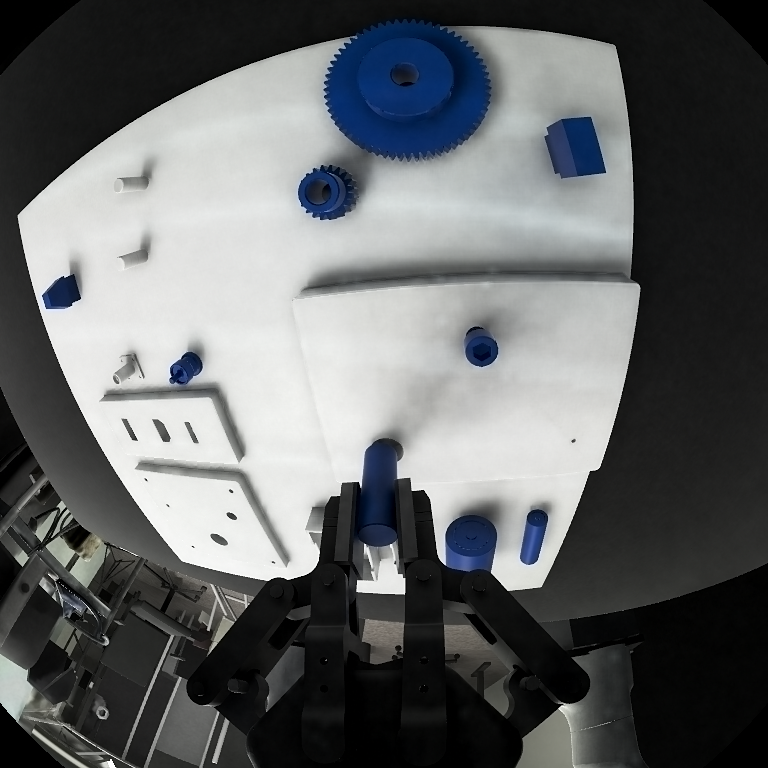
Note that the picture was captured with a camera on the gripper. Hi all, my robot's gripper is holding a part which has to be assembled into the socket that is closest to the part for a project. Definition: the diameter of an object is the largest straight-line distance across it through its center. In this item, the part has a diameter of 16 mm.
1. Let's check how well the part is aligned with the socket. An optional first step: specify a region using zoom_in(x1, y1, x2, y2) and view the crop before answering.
zoom_in(300, 390, 460, 550)
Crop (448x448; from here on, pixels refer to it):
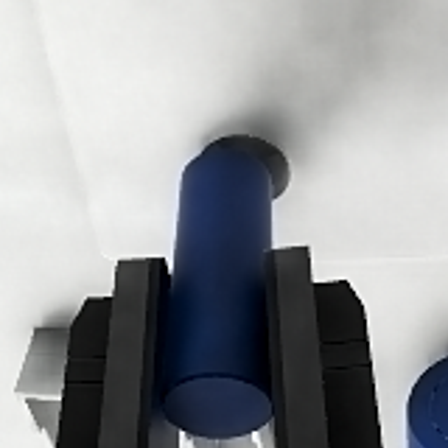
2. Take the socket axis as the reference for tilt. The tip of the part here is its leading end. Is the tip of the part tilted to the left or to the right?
The tip is tilted to the left.
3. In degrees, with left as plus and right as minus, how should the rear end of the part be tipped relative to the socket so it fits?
+5°
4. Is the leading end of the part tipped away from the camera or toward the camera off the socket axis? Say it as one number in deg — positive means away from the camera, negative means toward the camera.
1
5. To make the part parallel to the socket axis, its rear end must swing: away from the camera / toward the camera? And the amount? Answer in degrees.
away, 1°
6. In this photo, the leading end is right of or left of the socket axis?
left
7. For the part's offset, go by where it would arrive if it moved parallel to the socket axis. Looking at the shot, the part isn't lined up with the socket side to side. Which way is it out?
Left
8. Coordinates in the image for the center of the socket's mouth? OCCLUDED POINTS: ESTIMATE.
(243, 172)
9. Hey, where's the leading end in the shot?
(226, 182)
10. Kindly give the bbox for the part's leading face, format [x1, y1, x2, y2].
[180, 147, 271, 215]
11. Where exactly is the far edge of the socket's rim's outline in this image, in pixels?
(237, 206)
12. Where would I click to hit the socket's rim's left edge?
(196, 164)
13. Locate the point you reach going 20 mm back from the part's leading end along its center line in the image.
(223, 263)
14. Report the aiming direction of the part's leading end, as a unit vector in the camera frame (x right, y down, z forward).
[0.02, -0.48, 0.87]
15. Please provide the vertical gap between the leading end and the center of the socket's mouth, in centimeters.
0.39 cm
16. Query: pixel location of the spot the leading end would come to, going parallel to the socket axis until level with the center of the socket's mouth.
(228, 168)
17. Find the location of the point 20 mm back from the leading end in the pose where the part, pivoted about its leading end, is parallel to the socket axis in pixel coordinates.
(211, 263)
